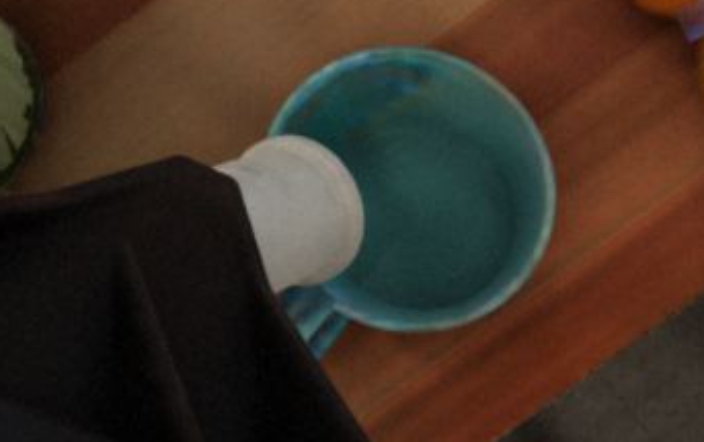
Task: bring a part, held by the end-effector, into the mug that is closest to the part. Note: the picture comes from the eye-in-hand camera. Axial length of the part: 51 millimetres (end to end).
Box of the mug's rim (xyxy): [267, 52, 545, 321]
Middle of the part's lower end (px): [299, 207]
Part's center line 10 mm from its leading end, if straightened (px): [289, 196]
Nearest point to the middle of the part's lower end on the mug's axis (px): [394, 171]
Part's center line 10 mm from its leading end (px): [272, 217]
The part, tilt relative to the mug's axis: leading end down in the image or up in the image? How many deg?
20° up
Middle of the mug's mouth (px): [398, 179]
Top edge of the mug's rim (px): [380, 53]
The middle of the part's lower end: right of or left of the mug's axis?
Left
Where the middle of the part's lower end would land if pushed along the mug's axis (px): [306, 214]
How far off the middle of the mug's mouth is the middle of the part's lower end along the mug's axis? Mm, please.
Can't tell exactly from nearly end-on: probably 0 to 17 mm. A look from the side would settle it.
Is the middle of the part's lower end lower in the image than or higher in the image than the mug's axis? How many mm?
5.6 mm lower
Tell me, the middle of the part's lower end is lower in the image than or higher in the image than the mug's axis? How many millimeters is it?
5.6 mm lower
